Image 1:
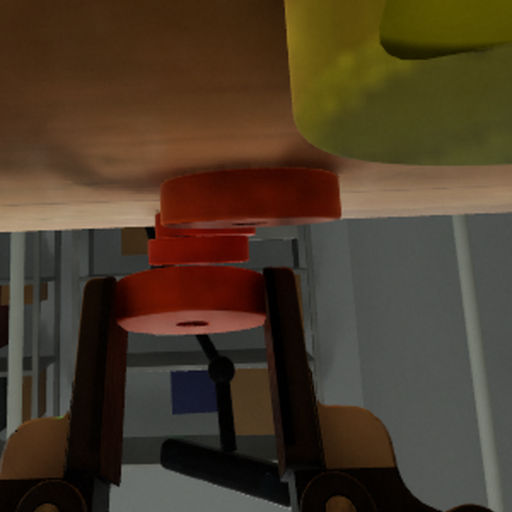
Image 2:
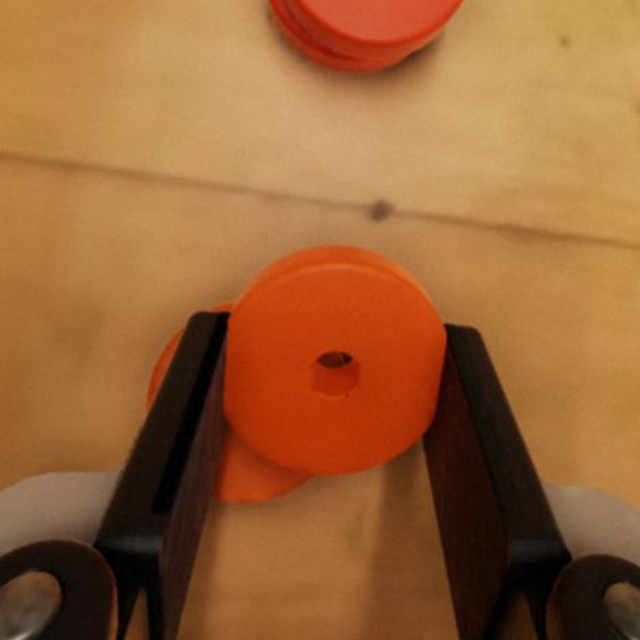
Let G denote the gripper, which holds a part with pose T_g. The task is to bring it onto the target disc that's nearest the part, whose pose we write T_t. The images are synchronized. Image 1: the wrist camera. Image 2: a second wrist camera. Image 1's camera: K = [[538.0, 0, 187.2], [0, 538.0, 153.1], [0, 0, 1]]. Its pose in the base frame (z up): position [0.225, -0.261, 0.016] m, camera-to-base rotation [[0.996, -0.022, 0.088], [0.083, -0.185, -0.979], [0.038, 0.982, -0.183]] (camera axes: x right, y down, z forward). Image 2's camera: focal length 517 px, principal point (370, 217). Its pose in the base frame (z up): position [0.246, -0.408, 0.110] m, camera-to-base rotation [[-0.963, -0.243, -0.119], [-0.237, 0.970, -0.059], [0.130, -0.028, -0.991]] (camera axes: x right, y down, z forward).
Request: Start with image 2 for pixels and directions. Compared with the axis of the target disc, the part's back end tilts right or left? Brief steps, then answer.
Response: Leading end at (334, 346)
10 mm back along its center line: (335, 378)
If it were straight, that would be at (338, 361)
The difference has a component of 2.5 px left
At about 6.71 px/mm, that's 2.5 / 6.71 = 0.4 mm
Its back end leans asin(0.4 / 10) = 2° that way, so its leading end points right
=> Left
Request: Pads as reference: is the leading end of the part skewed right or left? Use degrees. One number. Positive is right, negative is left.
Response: 0
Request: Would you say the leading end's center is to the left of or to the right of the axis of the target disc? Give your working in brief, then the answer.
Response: Leading end at (334, 346), target disc at (250, 402)
Gap along the axis ≈ 12.6 mm
Pushed straight on, it lands at (330, 332)
Its miss has a component of 79.4 px right
Scale that way ≈ 5.32 px/mm
Offset = 79.4 / 5.32 = 14.9 mm
=> Right
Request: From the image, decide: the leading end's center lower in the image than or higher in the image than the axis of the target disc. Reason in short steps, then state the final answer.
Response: Leading end at (334, 346), target disc at (250, 402)
Gap along the axis ≈ 12.6 mm
Pushed straight on, it lands at (330, 332)
Its miss has a component of 67.7 px toward the top of the picture
Scale that way ≈ 5.3 px/mm
Offset = 67.7 / 5.3 = 12.8 mm
=> Higher
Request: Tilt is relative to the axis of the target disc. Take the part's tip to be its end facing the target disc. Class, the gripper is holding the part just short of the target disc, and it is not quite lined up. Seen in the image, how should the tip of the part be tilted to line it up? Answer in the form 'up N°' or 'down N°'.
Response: down 15°
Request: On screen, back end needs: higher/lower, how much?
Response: Higher, 15°
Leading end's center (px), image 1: (191, 283)
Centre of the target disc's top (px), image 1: (249, 223)
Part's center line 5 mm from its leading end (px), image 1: (192, 305)
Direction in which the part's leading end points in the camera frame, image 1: [-0.03, -0.90, 0.44]
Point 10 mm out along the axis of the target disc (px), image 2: (244, 422)
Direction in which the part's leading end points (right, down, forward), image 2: [-0.09, -0.23, 0.97]
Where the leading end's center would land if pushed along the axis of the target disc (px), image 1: (189, 229)
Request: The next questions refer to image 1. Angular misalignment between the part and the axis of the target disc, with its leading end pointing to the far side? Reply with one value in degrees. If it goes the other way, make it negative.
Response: 15
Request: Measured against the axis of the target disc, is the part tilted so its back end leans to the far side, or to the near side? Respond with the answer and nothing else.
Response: Near side
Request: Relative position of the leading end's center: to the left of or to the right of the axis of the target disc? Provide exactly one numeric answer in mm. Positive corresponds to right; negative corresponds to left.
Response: -13.5
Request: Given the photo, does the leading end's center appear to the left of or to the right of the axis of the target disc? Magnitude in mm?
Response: Left, 13.5 mm
